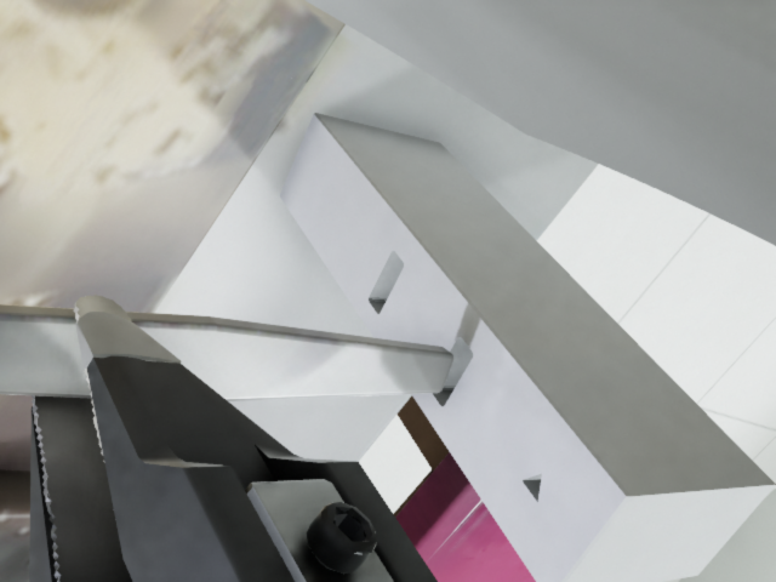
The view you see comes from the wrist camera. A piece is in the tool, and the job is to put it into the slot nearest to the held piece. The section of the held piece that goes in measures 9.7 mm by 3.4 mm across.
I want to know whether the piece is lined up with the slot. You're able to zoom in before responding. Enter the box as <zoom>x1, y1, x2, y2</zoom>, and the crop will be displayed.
<zoom>280, 210, 560, 490</zoom>
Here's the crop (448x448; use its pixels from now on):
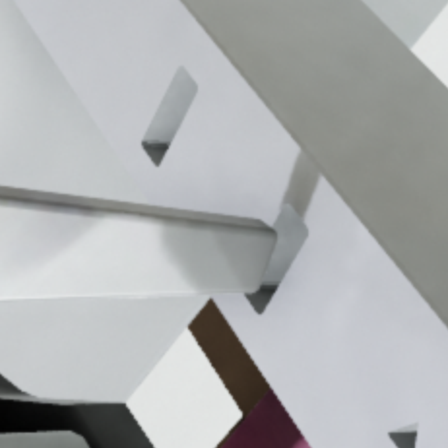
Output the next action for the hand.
Twist the piece 15° clockwise, as seen from its tail end. Then push it straight in.
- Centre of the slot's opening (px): [273, 259]
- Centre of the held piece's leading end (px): [262, 256]
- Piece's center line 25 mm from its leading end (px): [34, 244]
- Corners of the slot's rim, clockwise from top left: [286, 200], [311, 231], [260, 317], [238, 285]
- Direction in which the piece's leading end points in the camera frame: [0.81, 0.09, 0.59]
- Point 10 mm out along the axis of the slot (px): [189, 256]
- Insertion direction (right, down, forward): [0.80, 0.09, 0.59]
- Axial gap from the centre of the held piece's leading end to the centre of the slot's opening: 1.6 mm
